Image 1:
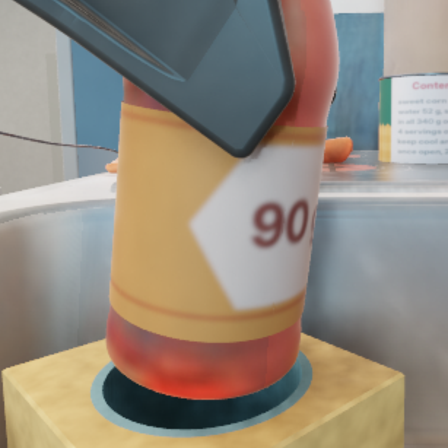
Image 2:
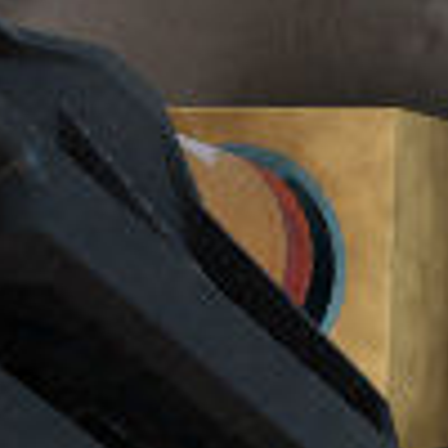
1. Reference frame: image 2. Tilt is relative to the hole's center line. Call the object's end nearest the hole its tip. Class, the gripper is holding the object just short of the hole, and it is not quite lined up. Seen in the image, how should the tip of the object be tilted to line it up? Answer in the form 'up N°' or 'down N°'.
up 7.8°

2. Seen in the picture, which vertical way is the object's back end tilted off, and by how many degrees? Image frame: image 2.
Up, 7.8°

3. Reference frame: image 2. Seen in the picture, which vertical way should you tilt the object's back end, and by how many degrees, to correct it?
Down, 7.8°

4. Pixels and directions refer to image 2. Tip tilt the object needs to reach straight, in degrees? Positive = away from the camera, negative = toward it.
+2.6°
